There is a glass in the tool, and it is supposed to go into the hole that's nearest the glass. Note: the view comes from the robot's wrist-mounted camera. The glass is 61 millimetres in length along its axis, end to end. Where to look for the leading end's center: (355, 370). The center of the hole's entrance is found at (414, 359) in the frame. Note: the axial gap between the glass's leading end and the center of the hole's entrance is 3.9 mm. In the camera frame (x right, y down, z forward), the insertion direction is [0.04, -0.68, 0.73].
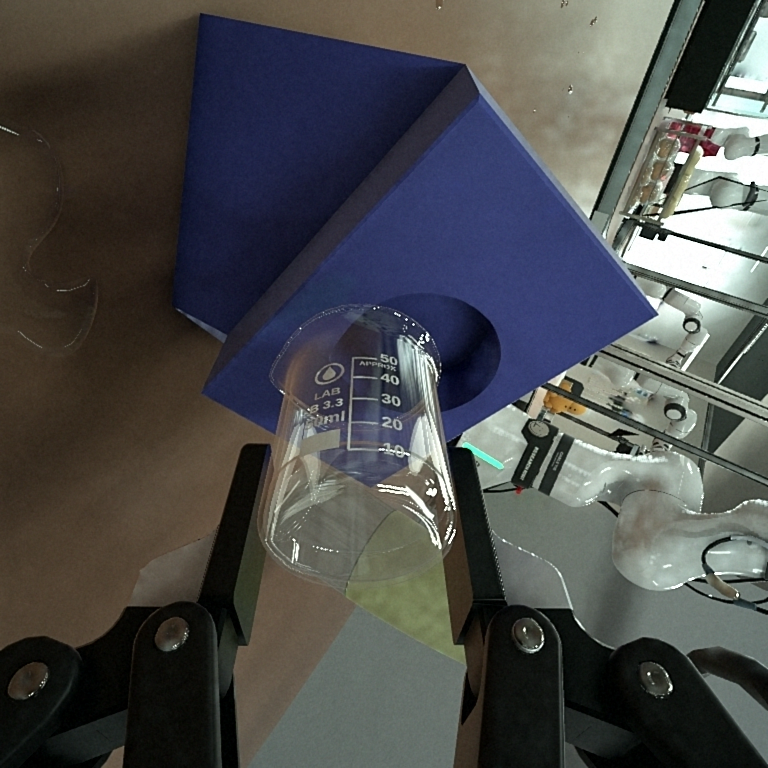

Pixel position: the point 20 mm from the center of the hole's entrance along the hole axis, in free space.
(414, 405)
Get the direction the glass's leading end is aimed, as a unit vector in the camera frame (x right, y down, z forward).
[-0.02, -0.63, 0.77]
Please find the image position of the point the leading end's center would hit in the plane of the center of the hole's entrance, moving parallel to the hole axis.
(356, 362)
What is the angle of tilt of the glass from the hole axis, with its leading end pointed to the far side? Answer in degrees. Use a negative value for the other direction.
4
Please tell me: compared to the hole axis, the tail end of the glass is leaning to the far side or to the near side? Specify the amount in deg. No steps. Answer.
near side, 4°
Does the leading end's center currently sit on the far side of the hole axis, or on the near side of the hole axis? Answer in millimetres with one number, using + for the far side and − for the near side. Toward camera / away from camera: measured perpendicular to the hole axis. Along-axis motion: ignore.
2.5
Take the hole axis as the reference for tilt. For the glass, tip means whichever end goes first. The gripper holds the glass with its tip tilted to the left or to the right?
The tip is tilted to the left.
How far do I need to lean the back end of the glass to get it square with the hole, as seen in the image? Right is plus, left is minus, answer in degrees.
-3°
